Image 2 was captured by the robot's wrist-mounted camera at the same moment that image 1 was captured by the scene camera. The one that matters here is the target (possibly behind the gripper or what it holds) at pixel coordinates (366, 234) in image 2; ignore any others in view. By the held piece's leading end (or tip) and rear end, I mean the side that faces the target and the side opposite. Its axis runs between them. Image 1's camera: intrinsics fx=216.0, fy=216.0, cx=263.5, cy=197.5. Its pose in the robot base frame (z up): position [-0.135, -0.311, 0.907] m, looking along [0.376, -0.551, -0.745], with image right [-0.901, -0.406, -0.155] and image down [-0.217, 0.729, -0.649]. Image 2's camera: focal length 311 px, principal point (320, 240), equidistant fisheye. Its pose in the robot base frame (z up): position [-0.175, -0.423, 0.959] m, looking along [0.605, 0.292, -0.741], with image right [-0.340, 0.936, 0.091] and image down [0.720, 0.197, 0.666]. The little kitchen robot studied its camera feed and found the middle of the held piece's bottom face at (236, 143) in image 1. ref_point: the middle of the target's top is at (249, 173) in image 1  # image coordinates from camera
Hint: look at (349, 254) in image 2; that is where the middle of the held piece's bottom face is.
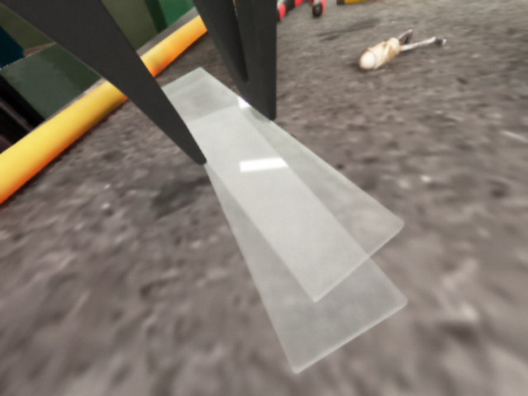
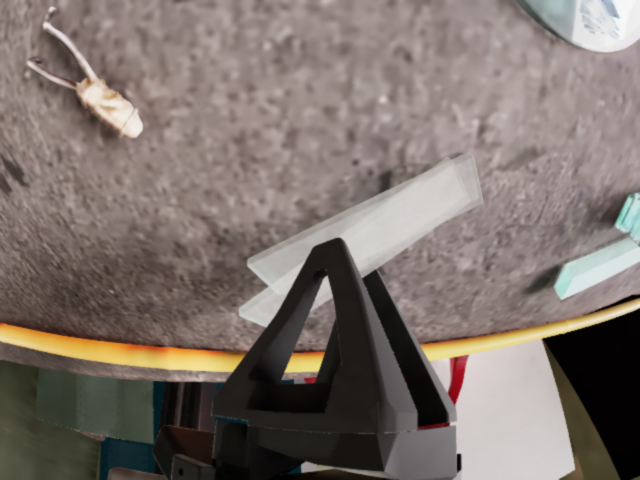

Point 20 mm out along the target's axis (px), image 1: (236, 126)
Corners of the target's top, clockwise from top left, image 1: (184, 122), (235, 104), (413, 301), (292, 377)
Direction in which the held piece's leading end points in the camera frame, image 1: [0.19, 0.53, 0.83]
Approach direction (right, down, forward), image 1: [0.15, 0.65, 0.75]
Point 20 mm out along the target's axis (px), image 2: (376, 265)
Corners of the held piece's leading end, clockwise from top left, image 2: (237, 308), (447, 155), (465, 196), (276, 325)
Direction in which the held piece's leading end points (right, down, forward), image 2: [-0.24, -0.67, 0.70]
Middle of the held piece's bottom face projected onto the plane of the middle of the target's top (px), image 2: (346, 243)
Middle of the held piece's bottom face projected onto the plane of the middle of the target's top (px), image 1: (241, 158)
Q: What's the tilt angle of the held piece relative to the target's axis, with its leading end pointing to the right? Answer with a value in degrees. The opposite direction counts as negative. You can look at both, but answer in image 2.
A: -8
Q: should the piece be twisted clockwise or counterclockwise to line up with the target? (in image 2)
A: clockwise
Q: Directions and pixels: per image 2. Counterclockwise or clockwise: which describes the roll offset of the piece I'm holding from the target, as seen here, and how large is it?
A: Counterclockwise, 9°.
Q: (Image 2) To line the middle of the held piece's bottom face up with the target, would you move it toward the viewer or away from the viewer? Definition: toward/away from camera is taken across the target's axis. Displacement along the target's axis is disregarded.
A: Toward
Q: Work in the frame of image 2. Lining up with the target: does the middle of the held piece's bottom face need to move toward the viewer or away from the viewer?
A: Toward
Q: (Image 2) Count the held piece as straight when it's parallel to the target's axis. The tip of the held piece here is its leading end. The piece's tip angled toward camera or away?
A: toward
